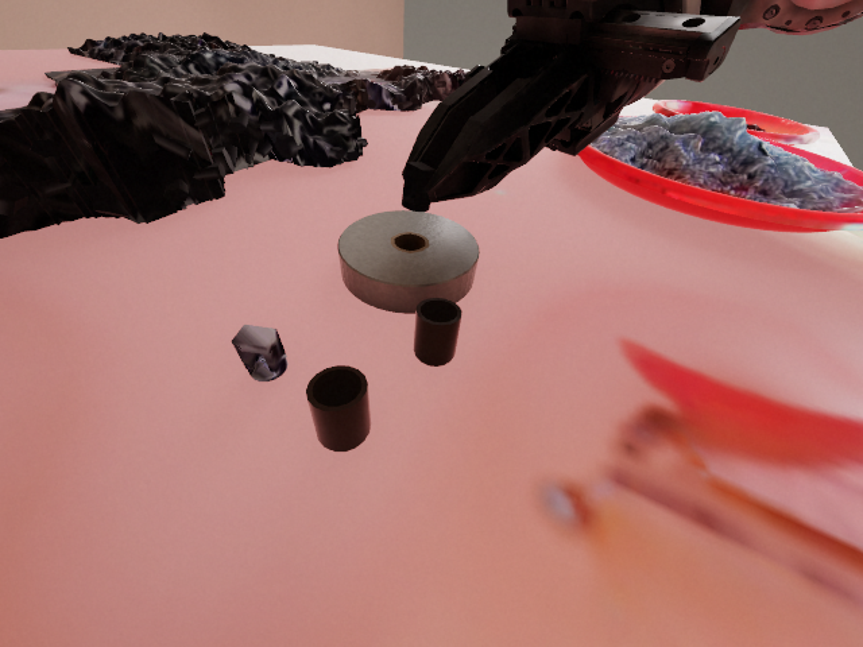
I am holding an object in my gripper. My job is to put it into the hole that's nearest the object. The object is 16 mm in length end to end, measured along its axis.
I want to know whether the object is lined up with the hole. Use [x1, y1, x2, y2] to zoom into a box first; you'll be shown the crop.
[340, 120, 490, 270]
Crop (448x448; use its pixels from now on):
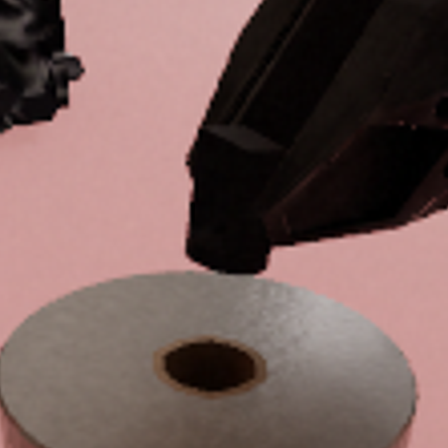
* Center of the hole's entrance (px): (209, 365)
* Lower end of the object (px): (225, 262)
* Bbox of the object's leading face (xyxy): [184, 246, 266, 279]
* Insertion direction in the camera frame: [-0.08, 0.71, 0.70]
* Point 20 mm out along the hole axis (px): (214, 231)
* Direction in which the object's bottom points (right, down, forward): [-0.18, 0.76, 0.62]
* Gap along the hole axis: 15.2 mm
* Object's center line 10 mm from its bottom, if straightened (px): (228, 188)
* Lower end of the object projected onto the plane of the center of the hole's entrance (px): (221, 360)

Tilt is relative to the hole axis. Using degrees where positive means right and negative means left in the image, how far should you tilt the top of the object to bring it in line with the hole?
-6°

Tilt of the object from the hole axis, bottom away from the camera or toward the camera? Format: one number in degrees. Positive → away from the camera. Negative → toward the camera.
-6

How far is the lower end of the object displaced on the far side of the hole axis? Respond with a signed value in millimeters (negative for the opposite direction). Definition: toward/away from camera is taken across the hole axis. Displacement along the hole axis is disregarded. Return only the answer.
1.5
